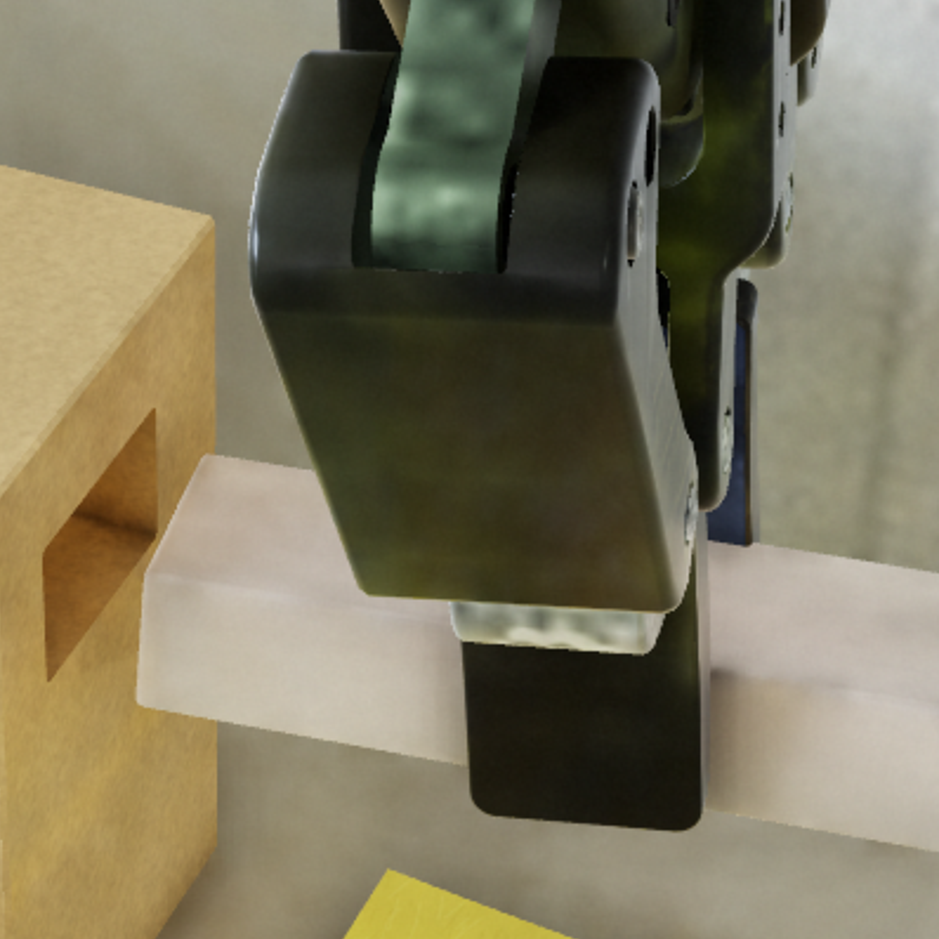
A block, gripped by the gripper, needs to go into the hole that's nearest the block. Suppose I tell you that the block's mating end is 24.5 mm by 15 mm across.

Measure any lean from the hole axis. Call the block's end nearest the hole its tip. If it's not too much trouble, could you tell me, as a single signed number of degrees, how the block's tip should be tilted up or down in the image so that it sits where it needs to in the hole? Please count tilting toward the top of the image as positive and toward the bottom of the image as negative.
+5.1°
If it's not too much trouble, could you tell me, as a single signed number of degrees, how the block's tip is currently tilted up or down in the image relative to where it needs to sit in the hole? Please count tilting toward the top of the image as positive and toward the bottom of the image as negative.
-5.1°
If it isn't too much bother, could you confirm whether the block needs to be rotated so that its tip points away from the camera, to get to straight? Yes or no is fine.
Yes
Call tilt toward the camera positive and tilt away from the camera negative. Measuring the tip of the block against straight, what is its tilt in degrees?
+9.5°
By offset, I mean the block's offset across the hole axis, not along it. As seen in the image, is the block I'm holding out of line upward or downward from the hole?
downward
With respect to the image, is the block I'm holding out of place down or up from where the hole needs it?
down
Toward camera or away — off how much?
1 mm away from the camera.
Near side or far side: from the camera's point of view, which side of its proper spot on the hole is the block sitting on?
Far side
